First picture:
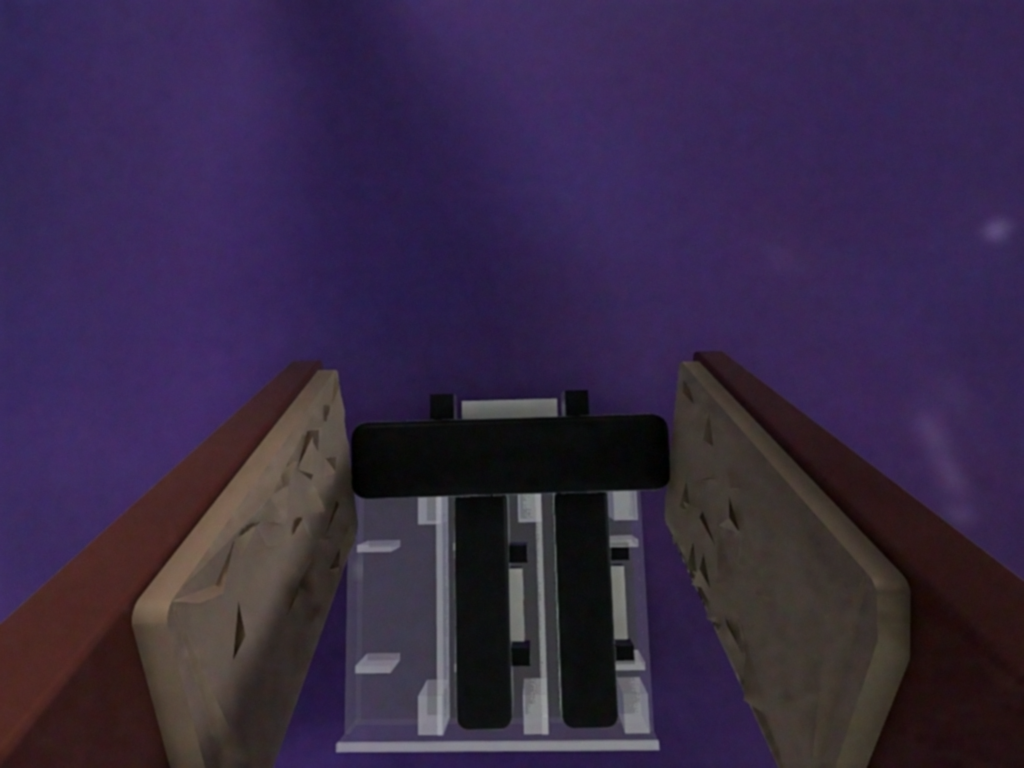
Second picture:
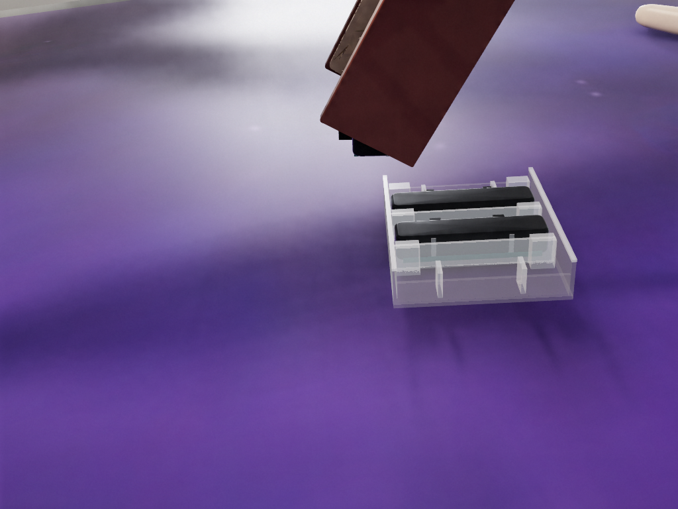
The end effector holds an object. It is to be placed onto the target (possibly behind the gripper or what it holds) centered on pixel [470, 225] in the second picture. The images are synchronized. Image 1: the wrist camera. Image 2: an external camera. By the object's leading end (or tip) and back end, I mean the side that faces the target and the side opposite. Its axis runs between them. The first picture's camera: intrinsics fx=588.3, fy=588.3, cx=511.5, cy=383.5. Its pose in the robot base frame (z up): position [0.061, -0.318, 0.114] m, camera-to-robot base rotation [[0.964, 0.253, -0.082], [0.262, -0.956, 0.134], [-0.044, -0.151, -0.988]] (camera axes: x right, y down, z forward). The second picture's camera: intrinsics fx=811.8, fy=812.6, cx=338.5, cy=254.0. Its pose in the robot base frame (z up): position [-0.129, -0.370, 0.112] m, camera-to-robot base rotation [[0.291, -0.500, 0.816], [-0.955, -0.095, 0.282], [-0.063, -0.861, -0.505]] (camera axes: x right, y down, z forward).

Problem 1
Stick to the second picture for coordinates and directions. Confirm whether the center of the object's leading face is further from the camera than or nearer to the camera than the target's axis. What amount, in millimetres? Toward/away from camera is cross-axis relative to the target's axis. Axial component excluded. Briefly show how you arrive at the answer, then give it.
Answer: The second picture: leading end at (364,131), target at (470,225)
The first picture: leading end at (510,443), target at (481,607)
Let g be the gap along the axis, d the offset away from the second picture's camera, and s the offset to the right in the second picture
s ≈ -26.8 mm
In the second picture it looks 23.3 mm out along the axis: 0.88 g + 0.48 d + 0.03 s = 23.3
In the first picture it looks -5.0 mm across the axis (right is positive): 0.94 d + 0.35 s = -5.0
Solving: g = 24.8 mm, d = 4.7 mm
Answer: 4.7 mm further

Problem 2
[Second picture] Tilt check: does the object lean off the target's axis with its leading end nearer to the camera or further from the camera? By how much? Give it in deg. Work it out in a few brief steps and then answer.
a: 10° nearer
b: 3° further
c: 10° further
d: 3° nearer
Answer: Leading end at (364,131)
10 mm back along its center line: (364,93)
If it were straight, that would be at (362,93)
The difference has a component of 0.8 px further from the camera
At about 1.38 px/mm, that's 0.8 / 1.38 = 0.6 mm
Its back end leans asin(0.6 / 10) = 3° that way, so its leading end points nearer to the camera
Answer: d

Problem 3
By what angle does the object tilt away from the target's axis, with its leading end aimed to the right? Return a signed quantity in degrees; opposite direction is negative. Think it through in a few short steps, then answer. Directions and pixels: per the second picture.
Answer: Leading end at (364,131)
10 mm back along its center line: (364,93)
If it were straight, that would be at (362,93)
The difference has a component of 1.6 px to the right
At about 4.03 px/mm, that's 1.6 / 4.03 = 0.4 mm
Its back end leans asin(0.4 / 10) = 2° that way, so its leading end points to the left
Answer: -2
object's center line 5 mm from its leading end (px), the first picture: (510,443)
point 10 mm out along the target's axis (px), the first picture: (475,622)
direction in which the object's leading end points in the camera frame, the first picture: [-0.01, 0.11, 0.99]
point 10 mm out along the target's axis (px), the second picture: (471,190)
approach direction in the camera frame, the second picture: [0.06, 0.86, 0.50]
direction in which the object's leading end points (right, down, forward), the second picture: [0.02, 0.89, 0.46]
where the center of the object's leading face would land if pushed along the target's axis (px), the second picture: (368,218)
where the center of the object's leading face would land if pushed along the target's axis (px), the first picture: (516,450)

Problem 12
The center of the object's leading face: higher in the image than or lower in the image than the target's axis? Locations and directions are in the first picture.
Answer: higher
